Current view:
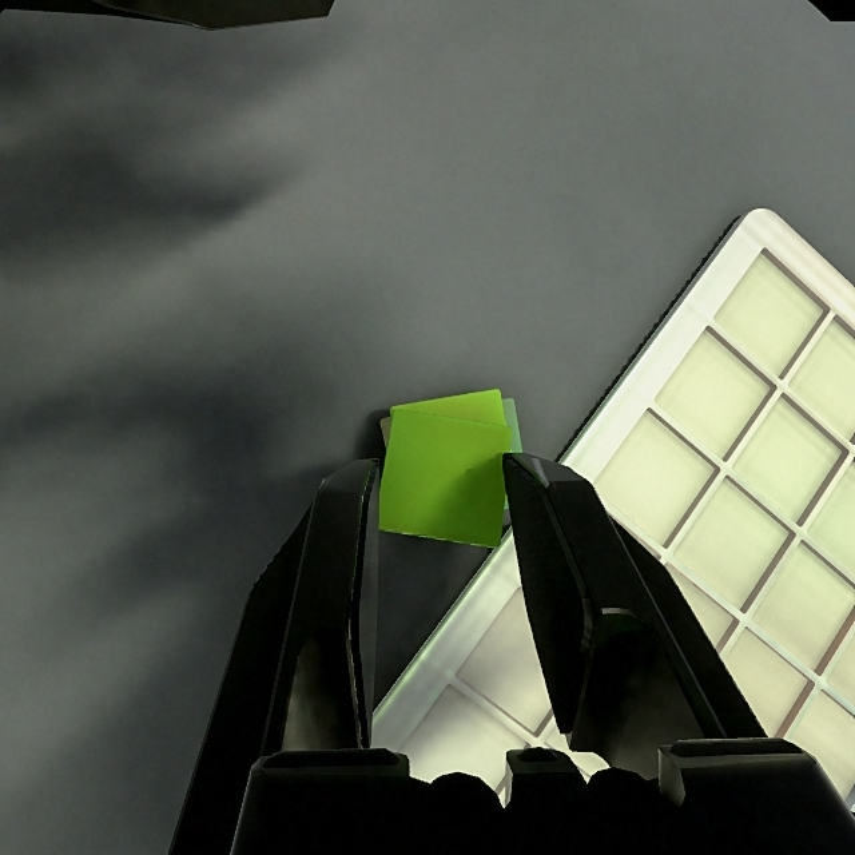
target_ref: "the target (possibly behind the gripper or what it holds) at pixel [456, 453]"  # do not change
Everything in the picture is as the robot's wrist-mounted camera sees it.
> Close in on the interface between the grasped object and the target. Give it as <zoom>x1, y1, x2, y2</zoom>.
<zoom>210, 380, 560, 730</zoom>
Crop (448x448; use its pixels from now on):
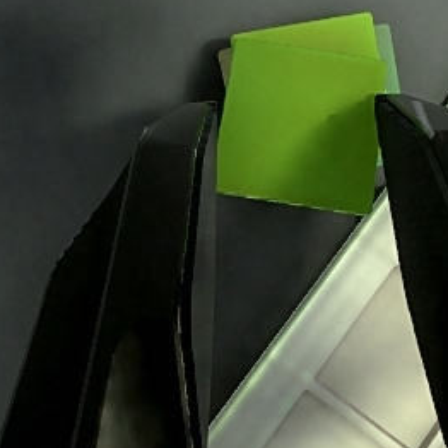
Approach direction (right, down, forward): [-0.15, 0.04, 0.99]
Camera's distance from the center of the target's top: 12.1 cm
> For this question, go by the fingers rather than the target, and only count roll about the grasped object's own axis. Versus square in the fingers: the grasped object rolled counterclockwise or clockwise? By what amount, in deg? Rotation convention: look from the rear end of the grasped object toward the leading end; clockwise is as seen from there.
9° clockwise
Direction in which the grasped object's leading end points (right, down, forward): [-0.04, 0.32, 0.95]
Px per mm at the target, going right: 5.3
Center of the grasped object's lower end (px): (300, 126)
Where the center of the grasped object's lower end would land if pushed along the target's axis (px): (293, 124)
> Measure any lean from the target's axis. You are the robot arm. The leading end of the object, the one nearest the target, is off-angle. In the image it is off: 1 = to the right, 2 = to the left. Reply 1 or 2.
1
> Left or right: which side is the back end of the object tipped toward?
Left
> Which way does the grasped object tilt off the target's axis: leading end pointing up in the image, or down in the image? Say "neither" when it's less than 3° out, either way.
Down
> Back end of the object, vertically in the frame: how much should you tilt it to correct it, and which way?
16°, down
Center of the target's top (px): (315, 94)
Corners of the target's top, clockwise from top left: (230, 34), (371, 10), (397, 152), (256, 181)
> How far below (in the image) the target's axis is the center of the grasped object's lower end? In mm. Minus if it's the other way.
5.5
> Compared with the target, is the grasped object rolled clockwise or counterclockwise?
Clockwise
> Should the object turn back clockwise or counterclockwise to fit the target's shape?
counterclockwise
